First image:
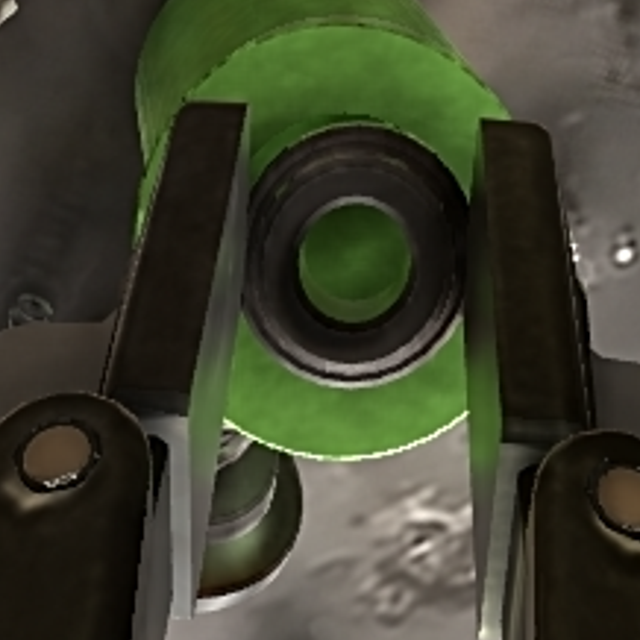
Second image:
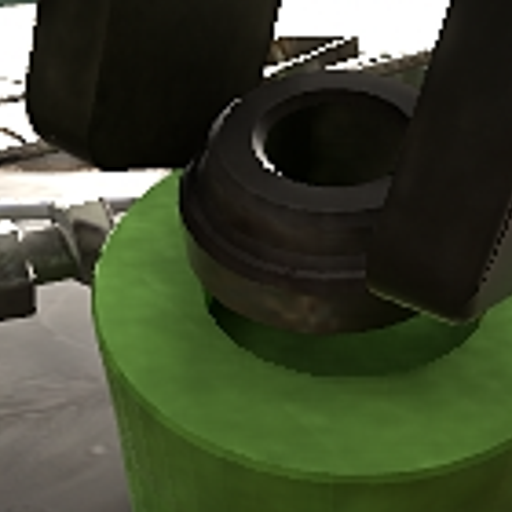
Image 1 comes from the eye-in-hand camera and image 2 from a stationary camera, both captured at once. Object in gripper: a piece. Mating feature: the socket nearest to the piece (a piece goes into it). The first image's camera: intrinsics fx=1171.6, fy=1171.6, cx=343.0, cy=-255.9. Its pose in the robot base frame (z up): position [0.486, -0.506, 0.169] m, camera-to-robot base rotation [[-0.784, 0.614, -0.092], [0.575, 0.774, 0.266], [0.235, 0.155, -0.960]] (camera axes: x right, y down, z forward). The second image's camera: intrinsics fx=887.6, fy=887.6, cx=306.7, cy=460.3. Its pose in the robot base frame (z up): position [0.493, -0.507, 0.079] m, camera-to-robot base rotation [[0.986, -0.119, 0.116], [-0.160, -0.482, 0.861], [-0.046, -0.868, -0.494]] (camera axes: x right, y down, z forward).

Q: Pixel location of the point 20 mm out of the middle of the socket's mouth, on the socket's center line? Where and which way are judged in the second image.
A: (362, 61)

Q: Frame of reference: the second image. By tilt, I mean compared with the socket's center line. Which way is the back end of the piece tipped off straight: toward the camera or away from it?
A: The back end is tipped toward the camera.

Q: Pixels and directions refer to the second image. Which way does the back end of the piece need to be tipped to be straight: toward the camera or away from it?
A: The back end needs to be tipped away from the camera.

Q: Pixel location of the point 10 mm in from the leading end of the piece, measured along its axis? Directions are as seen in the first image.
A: (354, 262)

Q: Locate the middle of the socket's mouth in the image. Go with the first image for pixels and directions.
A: (339, 235)

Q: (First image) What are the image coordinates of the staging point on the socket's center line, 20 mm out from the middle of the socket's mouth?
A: (335, 286)

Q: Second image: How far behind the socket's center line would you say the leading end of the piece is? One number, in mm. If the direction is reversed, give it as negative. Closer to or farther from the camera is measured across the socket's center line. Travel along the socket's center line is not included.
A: +0.7

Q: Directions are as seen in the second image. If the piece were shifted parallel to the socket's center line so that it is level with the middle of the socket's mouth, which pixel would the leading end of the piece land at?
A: (329, 266)

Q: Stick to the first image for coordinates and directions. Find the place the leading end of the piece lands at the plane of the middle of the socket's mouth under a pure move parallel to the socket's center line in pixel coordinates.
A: (355, 235)

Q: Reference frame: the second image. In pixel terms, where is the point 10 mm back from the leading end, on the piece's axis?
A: (333, 136)

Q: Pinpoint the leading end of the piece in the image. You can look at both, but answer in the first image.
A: (355, 243)

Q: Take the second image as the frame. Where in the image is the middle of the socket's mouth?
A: (346, 273)

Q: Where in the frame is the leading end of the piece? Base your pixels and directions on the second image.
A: (331, 235)

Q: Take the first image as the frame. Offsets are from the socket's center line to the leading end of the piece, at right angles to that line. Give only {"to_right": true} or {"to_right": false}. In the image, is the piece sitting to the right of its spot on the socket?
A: {"to_right": true}

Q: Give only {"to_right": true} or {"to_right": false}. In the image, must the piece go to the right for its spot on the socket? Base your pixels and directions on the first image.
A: {"to_right": false}
